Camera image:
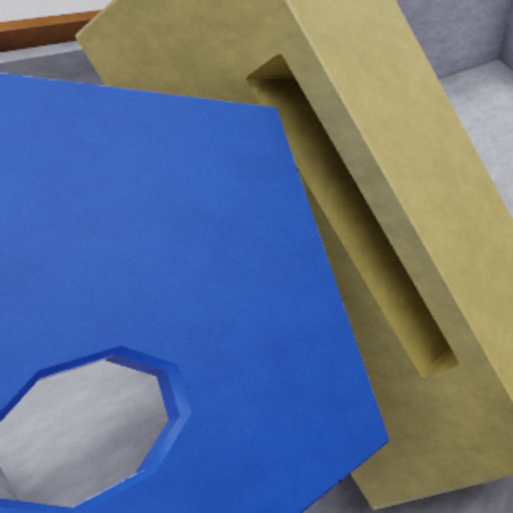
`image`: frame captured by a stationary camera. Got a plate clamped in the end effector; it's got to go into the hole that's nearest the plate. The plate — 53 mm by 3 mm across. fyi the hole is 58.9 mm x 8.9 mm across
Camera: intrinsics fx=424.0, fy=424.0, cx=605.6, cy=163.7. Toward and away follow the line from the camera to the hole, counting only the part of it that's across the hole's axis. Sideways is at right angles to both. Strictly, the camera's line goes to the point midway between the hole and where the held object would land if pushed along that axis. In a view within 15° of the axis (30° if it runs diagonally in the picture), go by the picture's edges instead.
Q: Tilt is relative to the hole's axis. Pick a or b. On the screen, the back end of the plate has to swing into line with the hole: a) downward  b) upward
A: a

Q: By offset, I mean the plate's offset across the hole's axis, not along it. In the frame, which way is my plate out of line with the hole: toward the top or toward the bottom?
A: bottom

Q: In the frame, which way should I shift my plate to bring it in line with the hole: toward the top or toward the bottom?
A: top

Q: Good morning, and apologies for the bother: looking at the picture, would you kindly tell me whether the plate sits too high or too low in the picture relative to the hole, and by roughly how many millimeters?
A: Too low, by 4 mm
